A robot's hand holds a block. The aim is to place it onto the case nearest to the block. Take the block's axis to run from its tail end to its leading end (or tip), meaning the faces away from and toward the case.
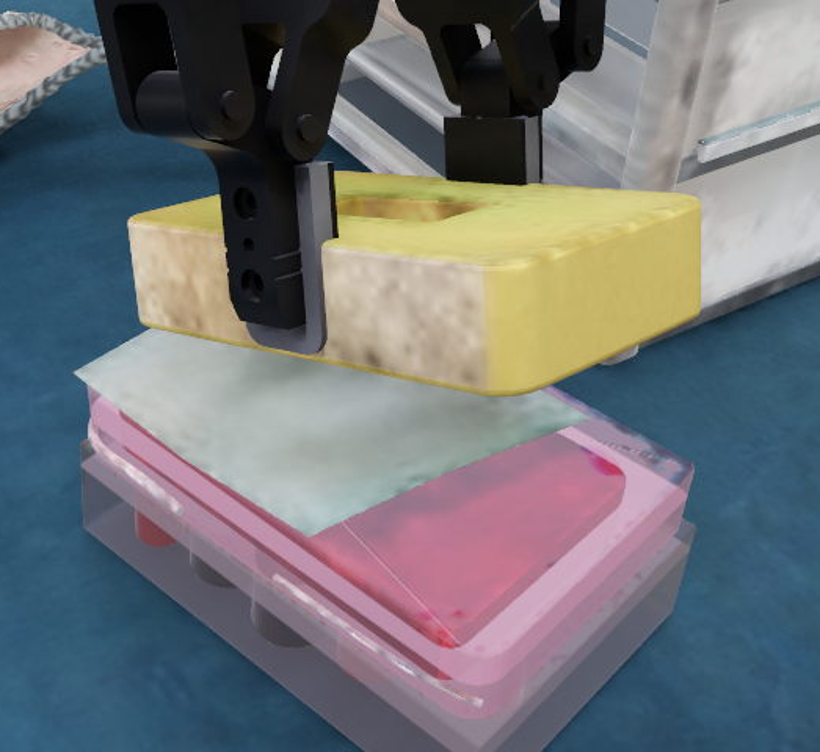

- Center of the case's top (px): (373, 417)
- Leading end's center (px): (406, 319)
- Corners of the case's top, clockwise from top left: (62, 374), (294, 239), (700, 463), (484, 671)
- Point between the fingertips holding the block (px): (402, 297)
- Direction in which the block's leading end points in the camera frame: [0.07, 0.95, 0.29]
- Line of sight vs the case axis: 48°
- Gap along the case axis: 29 mm
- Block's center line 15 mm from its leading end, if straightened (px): (410, 263)
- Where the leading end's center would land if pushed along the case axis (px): (399, 418)
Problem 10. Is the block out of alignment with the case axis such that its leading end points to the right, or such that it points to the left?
Right
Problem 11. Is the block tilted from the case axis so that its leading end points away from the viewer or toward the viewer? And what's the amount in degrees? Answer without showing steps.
23° toward
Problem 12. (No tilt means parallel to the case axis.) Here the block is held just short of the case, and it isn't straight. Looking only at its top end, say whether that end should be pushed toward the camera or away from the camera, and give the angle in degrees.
Toward the camera, 23°
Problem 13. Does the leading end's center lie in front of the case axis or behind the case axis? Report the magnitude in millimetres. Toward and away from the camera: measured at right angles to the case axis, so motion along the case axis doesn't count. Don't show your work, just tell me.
0 mm
